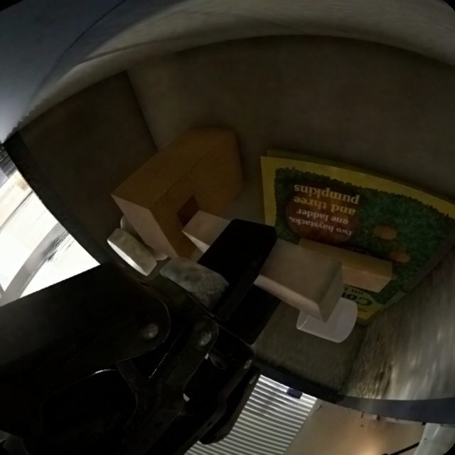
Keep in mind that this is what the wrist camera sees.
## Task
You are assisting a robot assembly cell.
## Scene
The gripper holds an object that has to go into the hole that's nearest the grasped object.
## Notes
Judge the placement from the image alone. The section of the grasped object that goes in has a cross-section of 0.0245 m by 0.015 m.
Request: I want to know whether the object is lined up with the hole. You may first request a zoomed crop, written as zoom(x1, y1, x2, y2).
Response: zoom(150, 100, 410, 360)
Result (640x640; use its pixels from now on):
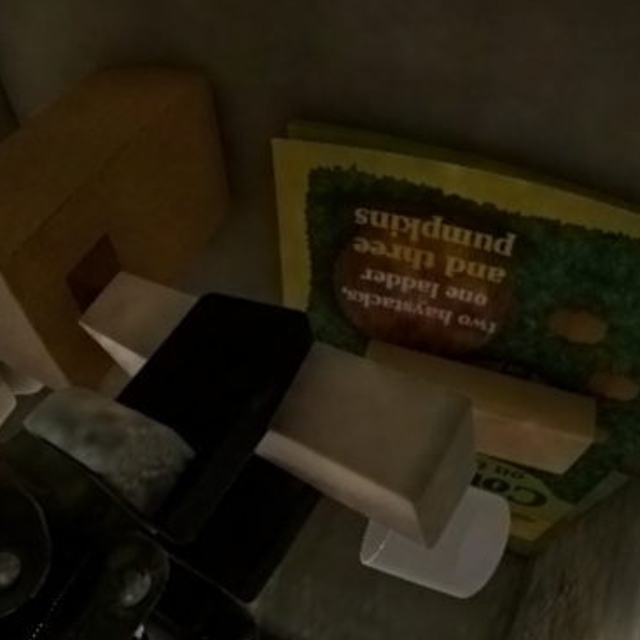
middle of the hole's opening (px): [103, 292]
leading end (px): [128, 328]
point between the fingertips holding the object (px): [287, 370]
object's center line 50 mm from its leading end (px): [305, 414]
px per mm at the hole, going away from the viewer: 2.5
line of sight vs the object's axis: 39°
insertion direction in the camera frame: [-0.84, -0.30, 0.45]
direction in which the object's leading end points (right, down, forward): [-0.65, -0.26, 0.71]
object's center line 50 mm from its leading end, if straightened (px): [339, 409]
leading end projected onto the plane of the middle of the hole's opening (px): [93, 314]

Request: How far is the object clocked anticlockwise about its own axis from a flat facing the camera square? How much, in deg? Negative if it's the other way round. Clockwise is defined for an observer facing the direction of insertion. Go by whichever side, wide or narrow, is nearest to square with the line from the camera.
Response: -17

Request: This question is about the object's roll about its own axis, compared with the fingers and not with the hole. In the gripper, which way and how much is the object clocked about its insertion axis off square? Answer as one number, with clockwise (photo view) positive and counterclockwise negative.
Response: -6°

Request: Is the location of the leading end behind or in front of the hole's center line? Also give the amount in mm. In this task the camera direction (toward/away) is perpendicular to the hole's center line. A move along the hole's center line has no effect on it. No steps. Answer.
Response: in front, 0.4 mm

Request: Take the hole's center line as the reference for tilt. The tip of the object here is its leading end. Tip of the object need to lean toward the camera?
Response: Yes

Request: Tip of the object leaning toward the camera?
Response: No

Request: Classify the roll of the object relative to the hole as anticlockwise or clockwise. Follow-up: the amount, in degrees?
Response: anticlockwise, 8°

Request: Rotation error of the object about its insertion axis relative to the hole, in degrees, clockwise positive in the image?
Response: -8
